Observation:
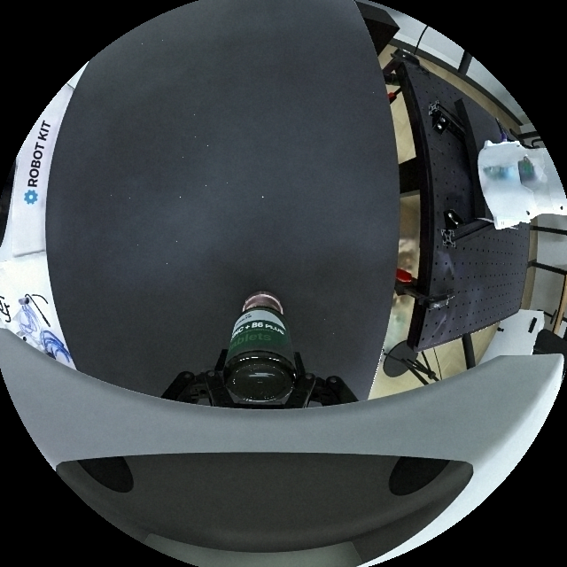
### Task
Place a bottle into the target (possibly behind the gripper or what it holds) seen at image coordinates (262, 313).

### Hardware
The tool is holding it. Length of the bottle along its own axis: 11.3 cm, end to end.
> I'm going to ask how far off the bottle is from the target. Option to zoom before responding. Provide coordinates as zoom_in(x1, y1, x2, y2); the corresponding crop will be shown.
zoom_in(210, 270, 340, 400)
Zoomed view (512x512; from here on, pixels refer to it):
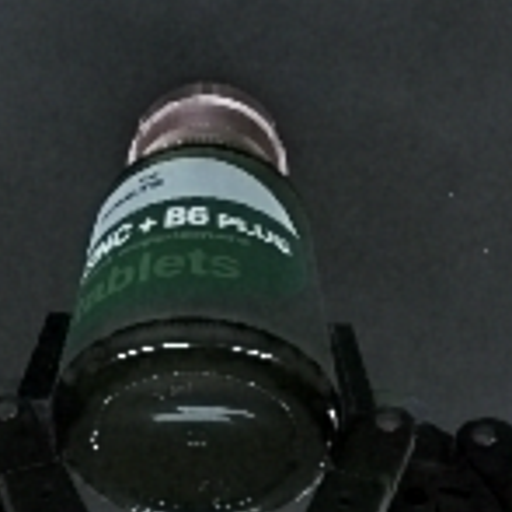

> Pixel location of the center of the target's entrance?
[206, 173]

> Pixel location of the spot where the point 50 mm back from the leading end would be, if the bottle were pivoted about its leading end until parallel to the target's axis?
[204, 262]

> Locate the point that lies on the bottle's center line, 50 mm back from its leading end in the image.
[201, 278]

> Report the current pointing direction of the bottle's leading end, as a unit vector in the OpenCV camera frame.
[-0.07, -0.34, 0.94]

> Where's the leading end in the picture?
[205, 189]

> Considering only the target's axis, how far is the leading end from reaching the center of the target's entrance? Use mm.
Can't tell exactly from this far: probably 0 to 14 mm. A closer look would settle it.

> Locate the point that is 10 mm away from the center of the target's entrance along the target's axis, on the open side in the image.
[206, 184]

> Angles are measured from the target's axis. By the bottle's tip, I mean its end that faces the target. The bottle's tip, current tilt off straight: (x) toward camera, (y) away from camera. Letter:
x

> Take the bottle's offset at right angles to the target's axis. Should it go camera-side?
Yes.

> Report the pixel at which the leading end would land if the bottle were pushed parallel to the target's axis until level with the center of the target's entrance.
[205, 184]

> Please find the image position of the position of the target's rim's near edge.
[208, 102]
